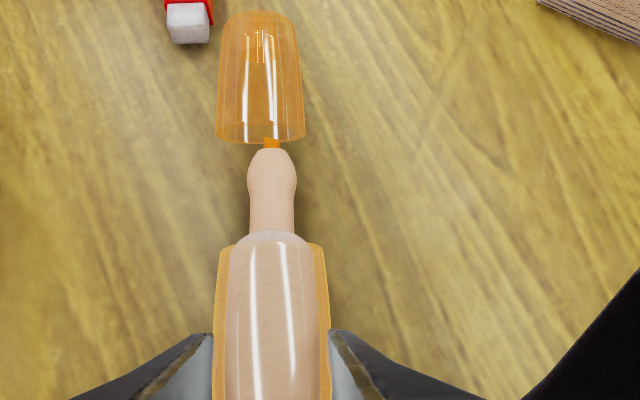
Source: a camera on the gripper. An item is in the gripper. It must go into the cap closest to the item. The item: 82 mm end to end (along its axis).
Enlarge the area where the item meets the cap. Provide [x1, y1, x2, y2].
[130, 90, 370, 330]
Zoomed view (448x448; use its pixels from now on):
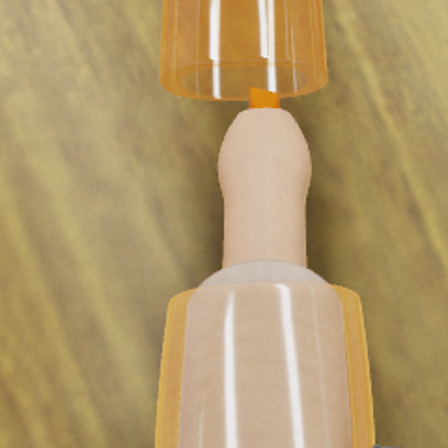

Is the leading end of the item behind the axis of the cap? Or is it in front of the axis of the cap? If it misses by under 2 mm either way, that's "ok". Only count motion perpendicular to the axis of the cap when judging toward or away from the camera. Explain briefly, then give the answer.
Leading end at [264, 88], cap at [243, 81]
Gap along the axis ≈ 2.8 mm
Pushed straight in, it lands at [263, 70]
Its miss has a component of 10.9 px toward the viewer
Scale that way ≈ 2.74 px/mm
Offset = 10.9 / 2.74 = 4.0 mm
Answer: in front

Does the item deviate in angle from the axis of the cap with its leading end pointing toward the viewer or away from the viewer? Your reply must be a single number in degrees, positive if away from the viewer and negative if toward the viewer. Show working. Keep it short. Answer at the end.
If it were straight, the item would be seen about 67° from end-on
It's seen about 57° from end-on
Its tail end leans 67 - 57 = 10° toward the viewer, so its leading end points away from the viewer
Answer: 10

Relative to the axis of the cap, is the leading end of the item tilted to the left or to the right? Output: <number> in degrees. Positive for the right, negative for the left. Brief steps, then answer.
Leading end at [264, 88]
50 mm back along its center line: [266, 428]
If it were straight, that would be at [272, 438]
The difference has a component of 6.5 px to the left
At about 7.83 px/mm, that's 6.5 / 7.83 = 0.8 mm
Its tail end leans asin(0.8 / 50) = 1° that way, so its leading end points to the right
Answer: 1

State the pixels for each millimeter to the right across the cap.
6.7

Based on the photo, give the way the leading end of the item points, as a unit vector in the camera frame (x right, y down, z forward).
[-0.04, -0.90, 0.44]

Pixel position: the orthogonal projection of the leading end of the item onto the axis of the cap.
[244, 98]
